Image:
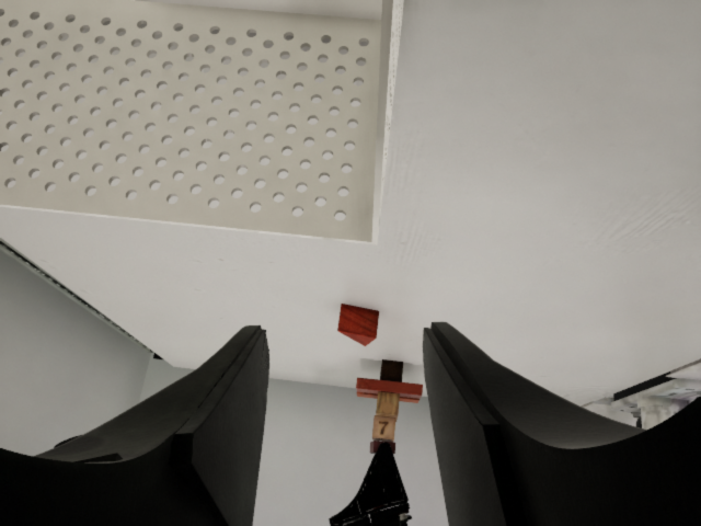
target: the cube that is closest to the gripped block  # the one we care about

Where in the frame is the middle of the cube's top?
(382, 440)
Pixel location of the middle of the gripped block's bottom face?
(382, 442)
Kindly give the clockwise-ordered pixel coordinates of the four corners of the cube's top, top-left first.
(371, 437), (394, 440), (393, 442), (372, 439)
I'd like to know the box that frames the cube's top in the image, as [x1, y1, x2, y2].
[371, 437, 394, 442]
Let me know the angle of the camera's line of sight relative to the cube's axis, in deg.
84.6°
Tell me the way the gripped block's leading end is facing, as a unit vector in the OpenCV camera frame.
[0.07, -0.93, 0.36]
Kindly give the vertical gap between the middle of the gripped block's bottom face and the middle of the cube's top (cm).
0.24 cm
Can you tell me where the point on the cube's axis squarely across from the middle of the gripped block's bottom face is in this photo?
(382, 442)
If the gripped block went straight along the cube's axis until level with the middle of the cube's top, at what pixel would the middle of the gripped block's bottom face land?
(382, 440)
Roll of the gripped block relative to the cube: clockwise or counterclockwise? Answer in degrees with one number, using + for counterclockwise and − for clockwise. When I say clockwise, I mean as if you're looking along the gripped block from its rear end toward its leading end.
-10.8
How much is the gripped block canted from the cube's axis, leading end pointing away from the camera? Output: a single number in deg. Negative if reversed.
-0.9
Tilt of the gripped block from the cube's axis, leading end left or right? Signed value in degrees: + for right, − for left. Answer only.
-2.8
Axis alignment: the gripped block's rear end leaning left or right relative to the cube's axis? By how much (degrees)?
right, 2.8°
